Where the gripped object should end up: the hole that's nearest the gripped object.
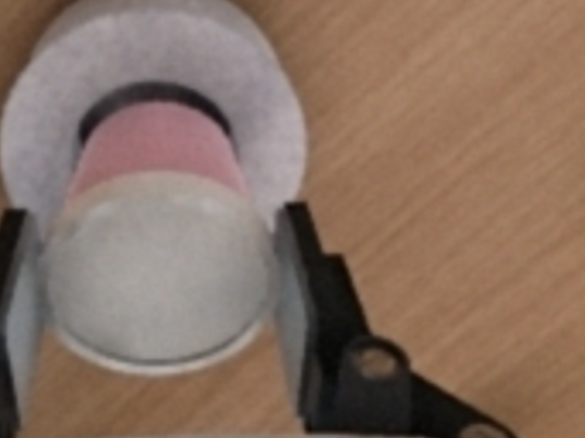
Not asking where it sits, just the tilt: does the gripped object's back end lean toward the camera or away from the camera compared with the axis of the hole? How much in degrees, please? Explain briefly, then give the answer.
Leading end at [158, 168]
50 mm back along its center line: [159, 291]
If it were straight, that would be at [158, 269]
The difference has a component of 23.4 px away from the camera
At about 3.66 px/mm, that's 23.4 / 3.66 = 6.4 mm
Its back end leans asin(6.4 / 50) = 7° that way, so its leading end points toward the camera
=> away, 7°

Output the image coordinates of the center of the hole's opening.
[154, 159]

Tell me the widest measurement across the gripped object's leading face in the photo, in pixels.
153 px

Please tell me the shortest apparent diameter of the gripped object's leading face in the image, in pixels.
126 px

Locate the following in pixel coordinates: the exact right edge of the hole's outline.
[238, 159]

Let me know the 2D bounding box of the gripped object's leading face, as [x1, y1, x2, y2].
[81, 102, 233, 228]

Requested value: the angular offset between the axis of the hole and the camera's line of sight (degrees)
26°

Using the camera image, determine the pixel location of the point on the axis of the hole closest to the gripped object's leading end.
[154, 169]

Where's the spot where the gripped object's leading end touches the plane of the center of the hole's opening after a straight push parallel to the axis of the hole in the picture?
[158, 159]
